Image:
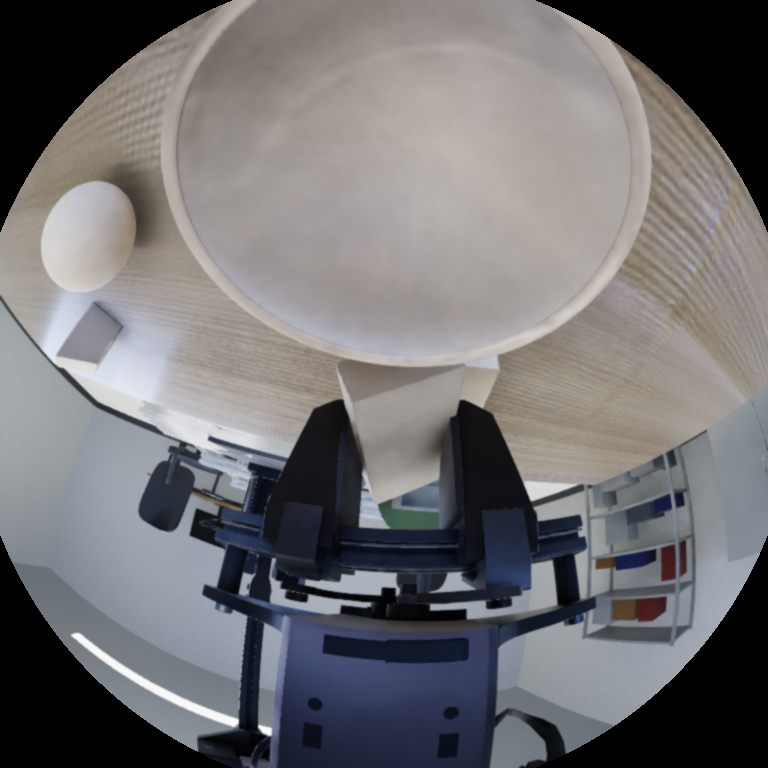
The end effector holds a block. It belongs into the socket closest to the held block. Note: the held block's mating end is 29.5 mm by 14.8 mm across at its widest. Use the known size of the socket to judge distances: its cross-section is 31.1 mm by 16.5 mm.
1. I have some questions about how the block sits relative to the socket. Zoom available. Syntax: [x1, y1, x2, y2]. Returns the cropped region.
[310, 310, 550, 550]
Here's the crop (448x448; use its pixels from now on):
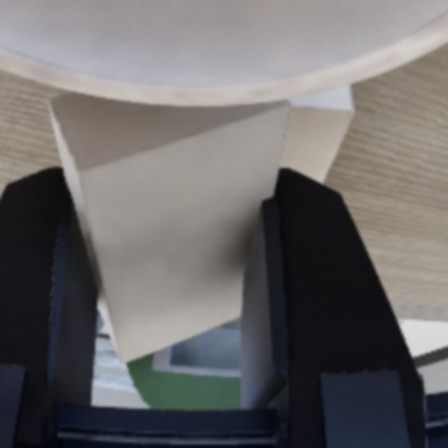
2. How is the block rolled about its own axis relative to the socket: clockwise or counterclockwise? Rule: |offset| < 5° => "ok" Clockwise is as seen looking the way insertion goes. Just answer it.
Counterclockwise
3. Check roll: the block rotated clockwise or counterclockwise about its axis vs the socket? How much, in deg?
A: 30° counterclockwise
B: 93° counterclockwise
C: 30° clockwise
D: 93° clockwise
A
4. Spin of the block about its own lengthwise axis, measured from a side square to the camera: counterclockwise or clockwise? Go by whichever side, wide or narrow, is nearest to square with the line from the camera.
Counterclockwise
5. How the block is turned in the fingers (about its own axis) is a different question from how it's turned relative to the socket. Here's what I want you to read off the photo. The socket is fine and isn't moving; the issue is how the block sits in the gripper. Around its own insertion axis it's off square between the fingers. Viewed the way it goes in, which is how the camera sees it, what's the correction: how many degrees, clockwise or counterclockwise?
25 degrees clockwise
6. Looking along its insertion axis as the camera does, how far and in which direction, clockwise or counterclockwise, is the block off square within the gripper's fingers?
It's 25° counterclockwise off square in the fingers.
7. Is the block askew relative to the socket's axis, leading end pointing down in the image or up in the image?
Down
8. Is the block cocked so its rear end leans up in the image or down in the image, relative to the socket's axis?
Up
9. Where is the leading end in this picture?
(172, 311)
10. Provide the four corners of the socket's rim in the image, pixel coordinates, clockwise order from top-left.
(172, 309), (280, 316), (277, 372), (166, 364)
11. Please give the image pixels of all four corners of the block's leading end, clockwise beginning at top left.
(97, 307), (217, 262), (247, 313), (121, 365)
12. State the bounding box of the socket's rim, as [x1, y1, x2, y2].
[166, 309, 280, 372]
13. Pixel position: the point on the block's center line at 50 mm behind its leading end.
(168, 153)
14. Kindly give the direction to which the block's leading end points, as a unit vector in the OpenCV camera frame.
[0.06, 0.71, 0.70]
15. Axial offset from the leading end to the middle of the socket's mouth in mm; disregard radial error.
Can't tell exactly when looking along the axis: about 31 to 47 mm. A look from the side would settle it.
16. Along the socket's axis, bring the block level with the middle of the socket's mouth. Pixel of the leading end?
(175, 344)
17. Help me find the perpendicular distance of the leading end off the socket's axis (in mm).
13.7 mm
